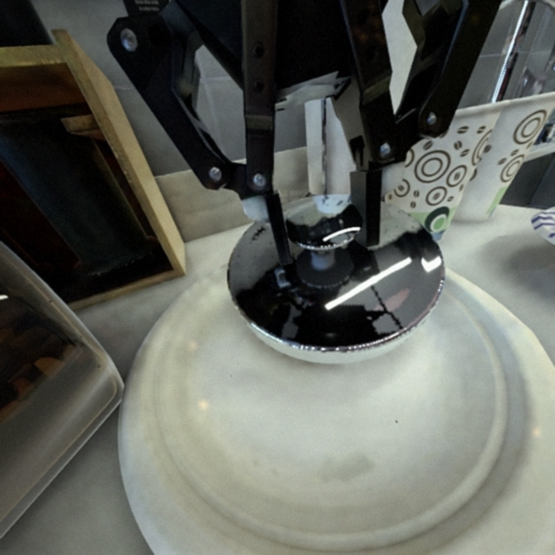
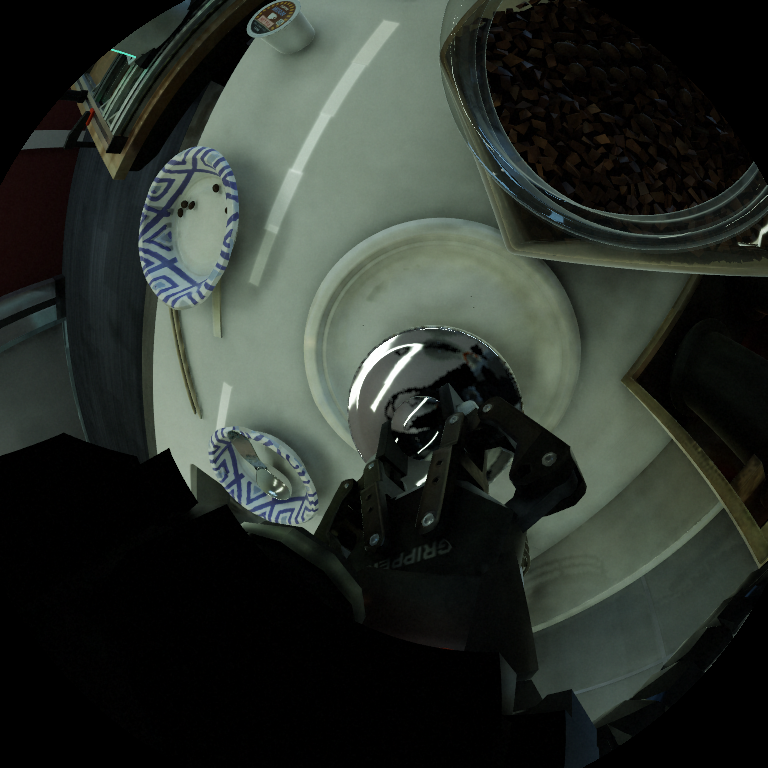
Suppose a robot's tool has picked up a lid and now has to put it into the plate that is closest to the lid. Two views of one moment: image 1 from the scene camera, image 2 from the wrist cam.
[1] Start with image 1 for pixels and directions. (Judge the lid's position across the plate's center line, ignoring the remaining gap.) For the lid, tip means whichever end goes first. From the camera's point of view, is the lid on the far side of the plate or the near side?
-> The far side

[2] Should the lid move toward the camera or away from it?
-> toward

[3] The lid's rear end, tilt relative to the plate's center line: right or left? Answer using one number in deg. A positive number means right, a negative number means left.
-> -1

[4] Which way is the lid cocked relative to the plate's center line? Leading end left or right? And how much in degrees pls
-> 1° right

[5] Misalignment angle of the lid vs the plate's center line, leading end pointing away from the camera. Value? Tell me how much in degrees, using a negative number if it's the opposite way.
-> 18
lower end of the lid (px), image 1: (323, 265)
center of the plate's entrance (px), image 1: (303, 308)
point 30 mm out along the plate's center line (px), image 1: (299, 271)
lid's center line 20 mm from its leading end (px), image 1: (322, 244)
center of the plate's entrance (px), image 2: (441, 371)
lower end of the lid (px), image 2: (434, 414)
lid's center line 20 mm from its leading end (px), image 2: (428, 421)
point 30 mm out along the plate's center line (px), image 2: (439, 389)
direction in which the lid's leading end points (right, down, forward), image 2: [0.34, -0.15, 0.93]
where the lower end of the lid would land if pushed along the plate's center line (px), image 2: (435, 401)
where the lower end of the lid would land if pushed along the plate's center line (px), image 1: (323, 288)
